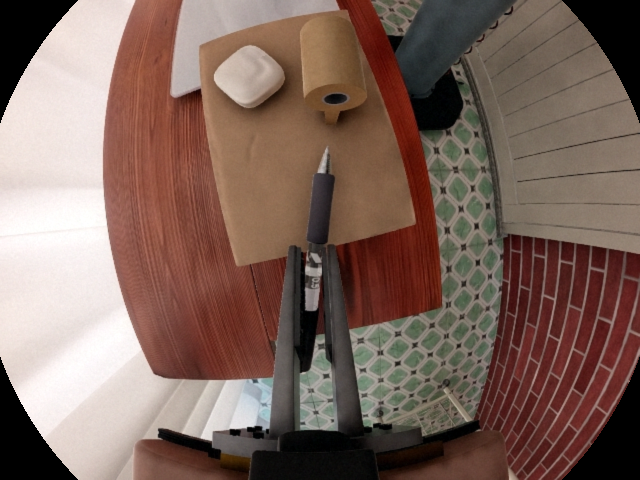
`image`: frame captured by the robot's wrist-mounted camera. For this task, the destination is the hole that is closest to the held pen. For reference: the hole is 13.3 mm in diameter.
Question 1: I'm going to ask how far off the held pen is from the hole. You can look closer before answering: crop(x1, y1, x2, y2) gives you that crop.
crop(250, 50, 440, 240)
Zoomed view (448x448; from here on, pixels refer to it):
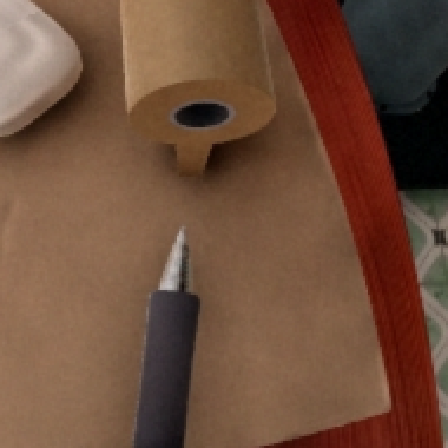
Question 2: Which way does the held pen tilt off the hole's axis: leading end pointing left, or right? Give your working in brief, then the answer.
Leading end at [183, 225]
30 mm back along its center line: [168, 353]
If it were straight, that would be at [193, 354]
The difference has a component of 25.0 px left
At about 4.43 px/mm, that's 25.0 / 4.43 = 5.6 mm
Its back end leans asin(5.6 / 30) = 11° that way, so its leading end points right
Final answer: right
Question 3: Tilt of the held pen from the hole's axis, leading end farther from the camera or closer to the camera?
closer
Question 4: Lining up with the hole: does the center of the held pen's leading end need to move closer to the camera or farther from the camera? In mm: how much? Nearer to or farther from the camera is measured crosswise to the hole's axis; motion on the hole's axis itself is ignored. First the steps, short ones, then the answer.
Leading end at [183, 225], hole at [202, 115]
Gap along the axis ≈ 29.2 mm
Pushed straight in, it lands at [173, 115]
Its miss has a component of 2.8 px closer to the camera
Scale that way ≈ 1.85 px/mm
Offset = 2.8 / 1.85 = 1.5 mm
Final answer: farther, 1.5 mm
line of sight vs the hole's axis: 62°
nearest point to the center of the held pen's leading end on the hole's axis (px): [213, 225]
